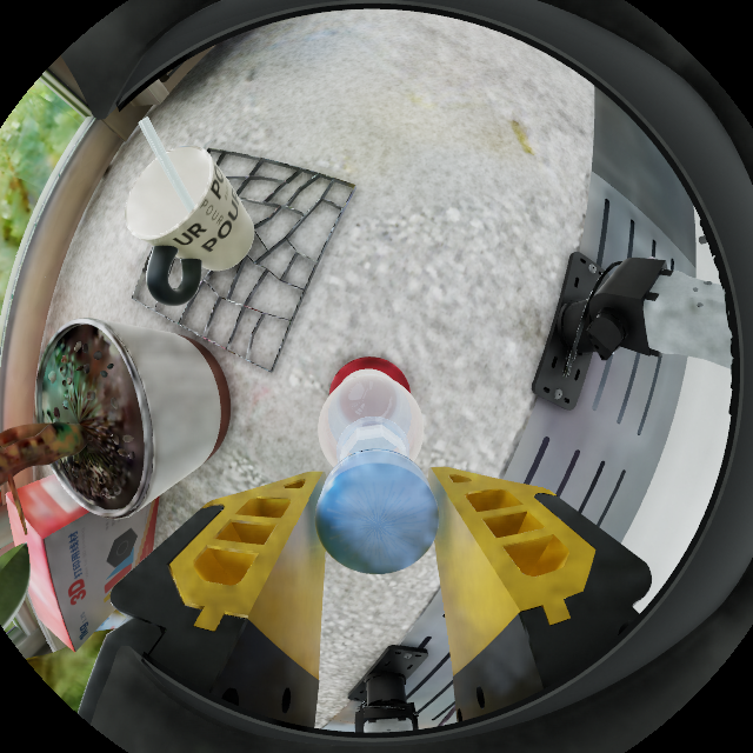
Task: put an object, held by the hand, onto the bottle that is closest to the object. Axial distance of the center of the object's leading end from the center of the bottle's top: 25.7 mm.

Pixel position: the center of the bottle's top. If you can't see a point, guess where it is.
(374, 466)

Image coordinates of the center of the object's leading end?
(376, 500)

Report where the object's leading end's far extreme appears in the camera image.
(380, 546)

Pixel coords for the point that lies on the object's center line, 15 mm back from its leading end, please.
(377, 519)

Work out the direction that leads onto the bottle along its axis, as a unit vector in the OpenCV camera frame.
[-0.04, -0.05, 1.00]

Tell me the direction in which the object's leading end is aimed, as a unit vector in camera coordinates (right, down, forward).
[-0.01, 0.06, 1.00]

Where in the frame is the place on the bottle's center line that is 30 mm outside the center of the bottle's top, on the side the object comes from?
(377, 500)

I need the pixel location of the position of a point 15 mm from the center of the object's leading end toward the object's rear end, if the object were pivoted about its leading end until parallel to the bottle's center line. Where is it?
(378, 524)

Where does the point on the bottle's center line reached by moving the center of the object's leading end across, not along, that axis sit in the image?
(377, 494)

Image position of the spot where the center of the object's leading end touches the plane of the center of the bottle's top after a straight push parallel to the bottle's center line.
(374, 471)

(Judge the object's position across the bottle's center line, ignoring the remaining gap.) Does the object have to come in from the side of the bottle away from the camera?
Yes

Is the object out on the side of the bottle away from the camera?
Yes

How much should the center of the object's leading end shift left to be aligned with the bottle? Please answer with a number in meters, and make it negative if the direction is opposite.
-0.0003

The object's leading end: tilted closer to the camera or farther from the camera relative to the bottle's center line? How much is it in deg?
Farther, 6 deg

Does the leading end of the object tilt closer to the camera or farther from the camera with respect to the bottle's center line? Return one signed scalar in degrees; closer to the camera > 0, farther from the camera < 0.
-6

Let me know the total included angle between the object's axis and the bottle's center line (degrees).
6 deg
